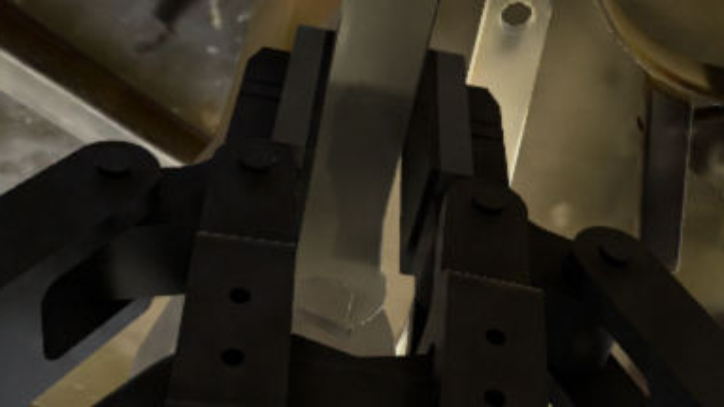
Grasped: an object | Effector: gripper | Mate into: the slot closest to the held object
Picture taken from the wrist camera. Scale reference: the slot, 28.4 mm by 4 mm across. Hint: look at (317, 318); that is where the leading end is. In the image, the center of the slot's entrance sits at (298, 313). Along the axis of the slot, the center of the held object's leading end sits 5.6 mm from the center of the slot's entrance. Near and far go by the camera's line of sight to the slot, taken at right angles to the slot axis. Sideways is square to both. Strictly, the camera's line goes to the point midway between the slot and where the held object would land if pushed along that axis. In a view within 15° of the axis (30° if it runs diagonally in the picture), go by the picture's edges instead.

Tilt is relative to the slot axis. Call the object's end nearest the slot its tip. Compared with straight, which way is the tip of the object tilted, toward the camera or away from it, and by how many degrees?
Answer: Away from the camera, 11°
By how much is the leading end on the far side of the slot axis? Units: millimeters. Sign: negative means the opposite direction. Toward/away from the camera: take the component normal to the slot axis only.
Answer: -3.7
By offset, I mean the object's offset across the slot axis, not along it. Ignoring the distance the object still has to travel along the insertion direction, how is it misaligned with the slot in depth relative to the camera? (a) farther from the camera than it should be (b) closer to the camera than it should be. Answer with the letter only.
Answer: b
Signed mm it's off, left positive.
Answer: -4.0 mm
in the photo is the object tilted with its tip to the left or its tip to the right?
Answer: right
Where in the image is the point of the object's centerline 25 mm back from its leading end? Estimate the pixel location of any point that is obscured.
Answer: (334, 243)
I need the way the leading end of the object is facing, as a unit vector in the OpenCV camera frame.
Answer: [-0.18, 0.68, 0.71]
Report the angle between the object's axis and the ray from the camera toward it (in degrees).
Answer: 40
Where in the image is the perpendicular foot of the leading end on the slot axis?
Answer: (309, 299)
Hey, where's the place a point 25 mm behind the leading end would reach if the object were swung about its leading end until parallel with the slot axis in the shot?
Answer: (372, 249)
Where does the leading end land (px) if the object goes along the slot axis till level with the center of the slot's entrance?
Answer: (305, 332)
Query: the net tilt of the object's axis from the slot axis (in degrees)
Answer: 20
